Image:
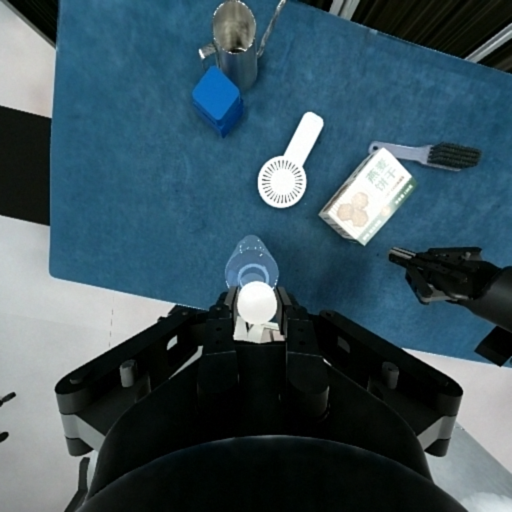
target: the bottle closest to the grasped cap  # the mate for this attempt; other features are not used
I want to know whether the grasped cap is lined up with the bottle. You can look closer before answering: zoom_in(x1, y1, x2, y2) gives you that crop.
zoom_in(220, 230, 320, 330)
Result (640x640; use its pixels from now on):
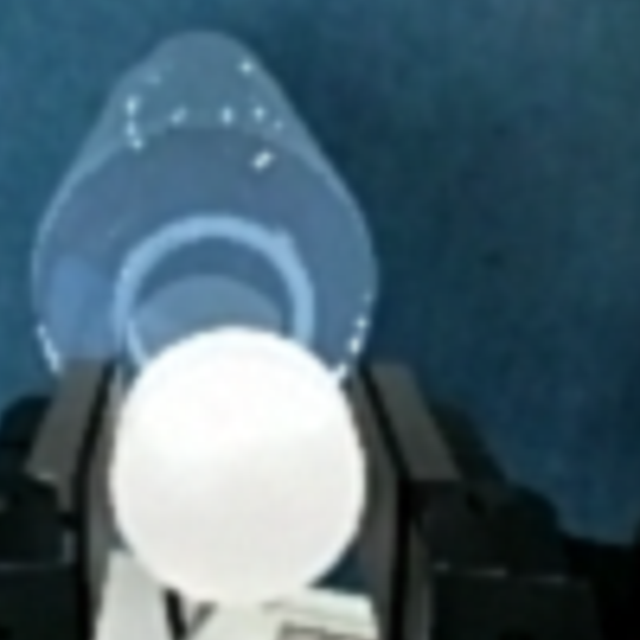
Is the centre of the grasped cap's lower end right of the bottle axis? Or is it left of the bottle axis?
Right
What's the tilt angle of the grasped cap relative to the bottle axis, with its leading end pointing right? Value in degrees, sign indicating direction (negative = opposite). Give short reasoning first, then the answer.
Leading end at [235, 446]
10 mm back along its center line: [237, 472]
If it were straight, that would be at [238, 480]
The difference has a component of 0.1 px left
At about 8.02 px/mm, that's 0.1 / 8.02 = 0.0 mm
Its rear end leans asin(0.0 / 10) = 0° that way
=> 0
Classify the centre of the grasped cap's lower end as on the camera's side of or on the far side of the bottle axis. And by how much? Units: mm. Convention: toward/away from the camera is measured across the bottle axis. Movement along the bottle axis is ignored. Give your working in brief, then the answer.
Leading end at [235, 446], bottle at [213, 317]
Gap along the axis ≈ 27.4 mm
Pushed straight on, it lands at [229, 372]
Its miss has a component of 56.1 px away from the camera
Scale that way ≈ 6.12 px/mm
Offset = 56.1 / 6.12 = 9.2 mm
=> 9.2 mm to the far side
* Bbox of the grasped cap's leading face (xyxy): [115, 328, 354, 562]
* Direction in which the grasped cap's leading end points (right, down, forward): [-0.02, -0.09, 1.00]
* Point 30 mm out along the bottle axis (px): [217, 389]
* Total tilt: 6 deg
